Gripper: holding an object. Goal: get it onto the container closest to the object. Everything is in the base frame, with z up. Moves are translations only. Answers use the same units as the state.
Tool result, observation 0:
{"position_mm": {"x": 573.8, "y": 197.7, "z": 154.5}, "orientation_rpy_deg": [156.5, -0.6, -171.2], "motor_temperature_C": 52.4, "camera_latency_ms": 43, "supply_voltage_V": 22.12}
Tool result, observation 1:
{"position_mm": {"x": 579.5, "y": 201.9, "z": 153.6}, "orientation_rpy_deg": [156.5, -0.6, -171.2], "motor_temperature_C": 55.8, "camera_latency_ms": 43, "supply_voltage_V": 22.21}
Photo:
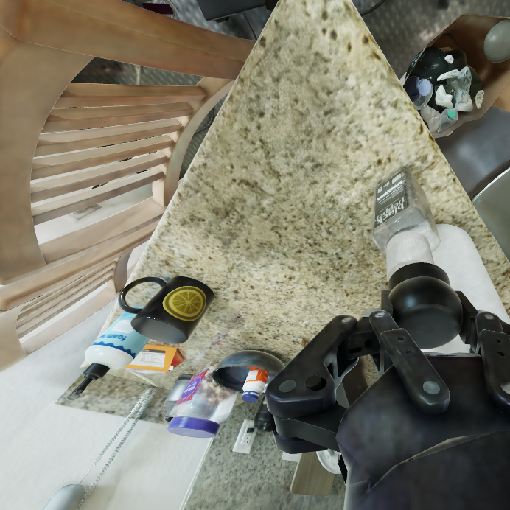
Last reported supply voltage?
22.21 V
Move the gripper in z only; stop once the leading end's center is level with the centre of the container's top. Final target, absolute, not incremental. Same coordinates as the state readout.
{"x": 579.5, "y": 201.9, "z": 139.5}
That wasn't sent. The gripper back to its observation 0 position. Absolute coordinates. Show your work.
Now at {"x": 579.5, "y": 201.9, "z": 153.6}
Move by {"x": -5.7, "y": -4.2, "z": 0.9}
x: 579.5 - 5.7 = 573.8
y: 201.9 - 4.2 = 197.7
z: 153.6 + 0.9 = 154.5
Answer: {"x": 573.8, "y": 197.7, "z": 154.5}
